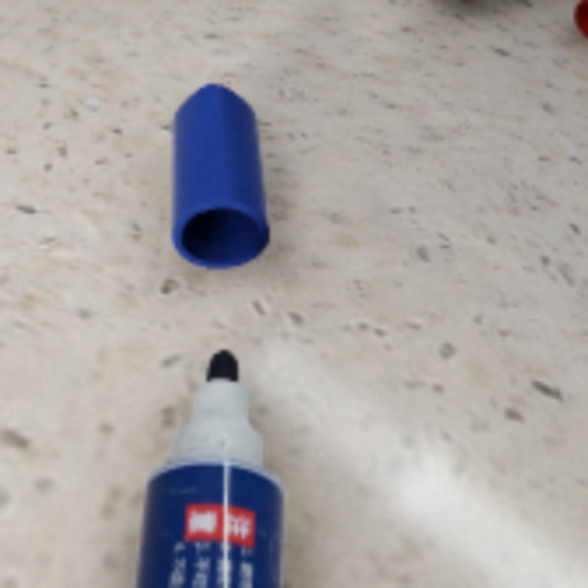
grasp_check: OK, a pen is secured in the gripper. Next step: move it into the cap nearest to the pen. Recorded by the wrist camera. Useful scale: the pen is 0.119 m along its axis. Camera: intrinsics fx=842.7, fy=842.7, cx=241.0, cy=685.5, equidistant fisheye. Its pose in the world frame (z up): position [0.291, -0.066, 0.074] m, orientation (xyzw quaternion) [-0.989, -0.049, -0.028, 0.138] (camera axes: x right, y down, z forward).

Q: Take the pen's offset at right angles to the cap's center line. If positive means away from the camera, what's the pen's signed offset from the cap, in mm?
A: +2.0 mm

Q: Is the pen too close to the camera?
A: No.

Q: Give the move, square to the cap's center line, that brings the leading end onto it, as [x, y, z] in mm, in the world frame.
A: [0.3, 0.1, 2.0]

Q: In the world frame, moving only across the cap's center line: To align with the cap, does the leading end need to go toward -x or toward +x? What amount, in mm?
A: +x, 0.3 mm

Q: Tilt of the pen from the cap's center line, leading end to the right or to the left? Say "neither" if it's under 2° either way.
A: Right

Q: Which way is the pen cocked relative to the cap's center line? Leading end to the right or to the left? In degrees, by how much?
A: Right, 6°

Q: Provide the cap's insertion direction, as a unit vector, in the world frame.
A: [-0.14, 0.99, -0.01]
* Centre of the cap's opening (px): [221, 236]
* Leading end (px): [224, 352]
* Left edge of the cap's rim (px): [181, 239]
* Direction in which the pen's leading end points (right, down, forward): [0.04, -0.96, 0.28]
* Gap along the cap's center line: 22.7 mm
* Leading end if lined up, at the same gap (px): [227, 343]
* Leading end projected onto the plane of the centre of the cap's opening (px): [218, 245]
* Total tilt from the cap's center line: 6°
